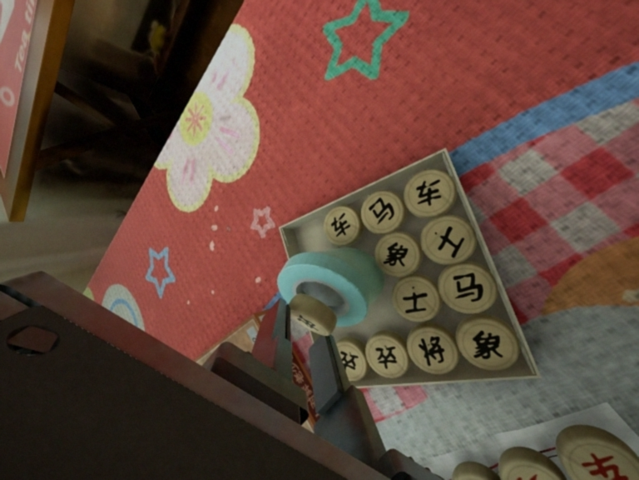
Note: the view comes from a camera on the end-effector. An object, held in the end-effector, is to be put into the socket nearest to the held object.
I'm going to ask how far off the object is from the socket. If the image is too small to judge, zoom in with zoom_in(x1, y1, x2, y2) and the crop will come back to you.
zoom_in(260, 260, 360, 360)
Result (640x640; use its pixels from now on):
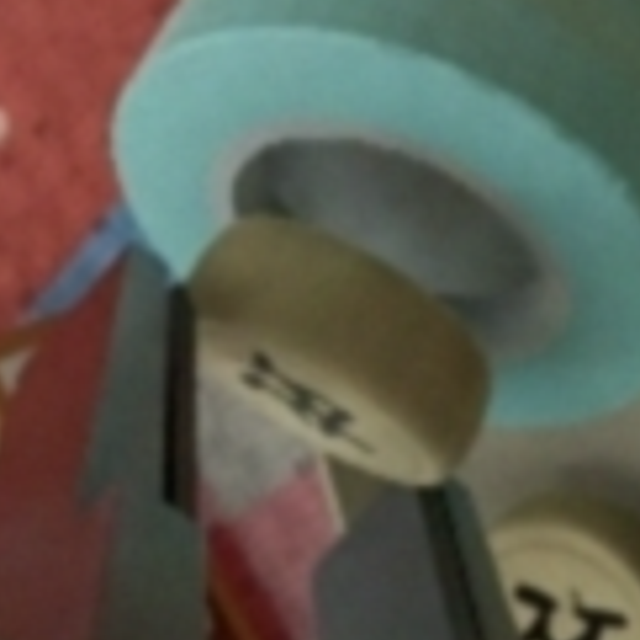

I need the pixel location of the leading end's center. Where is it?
(364, 294)

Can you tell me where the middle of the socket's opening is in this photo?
(383, 249)

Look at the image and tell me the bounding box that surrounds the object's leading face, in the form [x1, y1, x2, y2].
[235, 205, 499, 380]

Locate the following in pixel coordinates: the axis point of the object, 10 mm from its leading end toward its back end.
(308, 395)

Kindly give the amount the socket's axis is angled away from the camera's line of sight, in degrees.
58.3°

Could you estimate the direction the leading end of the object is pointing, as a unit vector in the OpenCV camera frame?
[0.48, -0.73, 0.49]

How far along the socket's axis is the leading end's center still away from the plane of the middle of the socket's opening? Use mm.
5 mm

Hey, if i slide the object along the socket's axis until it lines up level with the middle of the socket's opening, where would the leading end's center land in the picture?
(384, 247)

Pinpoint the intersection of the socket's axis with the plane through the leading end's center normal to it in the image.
(364, 296)

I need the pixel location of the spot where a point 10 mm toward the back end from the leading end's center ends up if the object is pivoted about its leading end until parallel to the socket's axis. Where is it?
(323, 391)

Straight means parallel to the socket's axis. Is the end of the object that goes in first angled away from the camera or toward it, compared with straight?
toward

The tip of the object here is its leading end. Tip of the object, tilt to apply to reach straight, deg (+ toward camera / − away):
-13.6°

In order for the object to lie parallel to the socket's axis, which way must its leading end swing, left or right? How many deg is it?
left, 6.1°

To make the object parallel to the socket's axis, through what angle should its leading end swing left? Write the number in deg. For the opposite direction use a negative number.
+6.1

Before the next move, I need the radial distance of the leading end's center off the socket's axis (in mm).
0 mm
